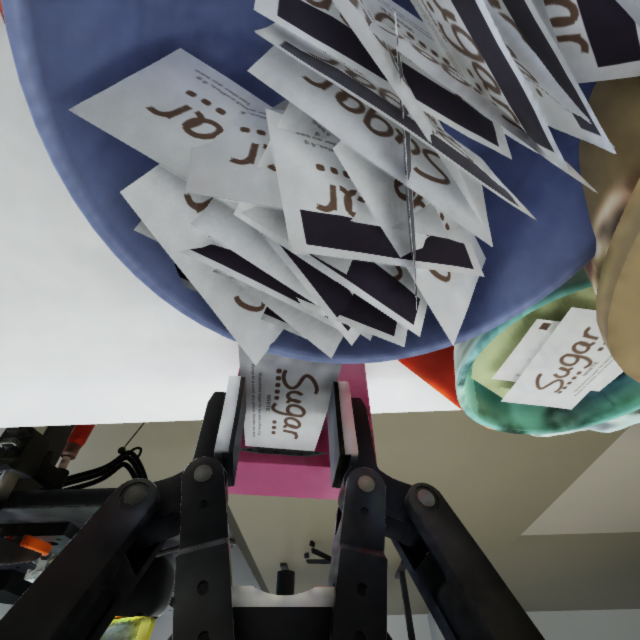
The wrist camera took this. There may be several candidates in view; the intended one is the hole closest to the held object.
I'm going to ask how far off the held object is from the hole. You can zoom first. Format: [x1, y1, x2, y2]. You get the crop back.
[200, 350, 350, 500]
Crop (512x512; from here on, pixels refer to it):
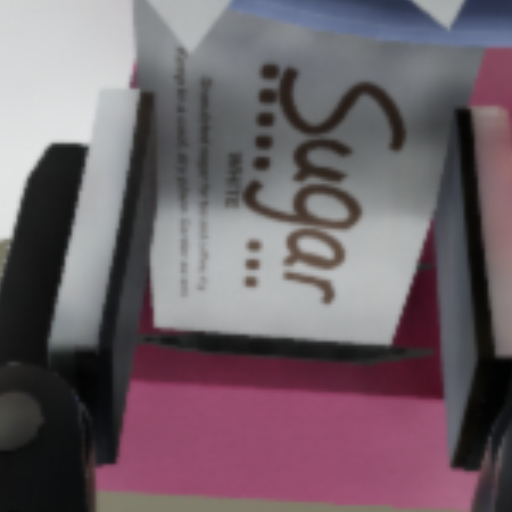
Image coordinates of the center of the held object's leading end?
x=273, y=336
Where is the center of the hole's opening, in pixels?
x=276, y=347
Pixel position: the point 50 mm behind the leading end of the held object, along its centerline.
x=309, y=71
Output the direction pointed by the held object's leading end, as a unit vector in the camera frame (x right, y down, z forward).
[-0.15, 0.83, 0.54]
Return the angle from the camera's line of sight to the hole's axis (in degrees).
27 degrees
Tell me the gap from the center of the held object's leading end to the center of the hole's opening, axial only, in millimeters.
2 mm
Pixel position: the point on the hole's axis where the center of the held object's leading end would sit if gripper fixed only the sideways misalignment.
x=277, y=338
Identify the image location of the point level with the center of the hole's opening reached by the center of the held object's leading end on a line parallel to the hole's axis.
x=272, y=344
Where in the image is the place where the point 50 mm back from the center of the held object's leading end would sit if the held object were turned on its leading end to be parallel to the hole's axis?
x=296, y=117
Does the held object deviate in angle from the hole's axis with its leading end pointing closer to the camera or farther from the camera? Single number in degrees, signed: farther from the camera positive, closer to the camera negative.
-8
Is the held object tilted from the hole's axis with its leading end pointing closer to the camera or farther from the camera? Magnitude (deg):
Closer, 8 degrees
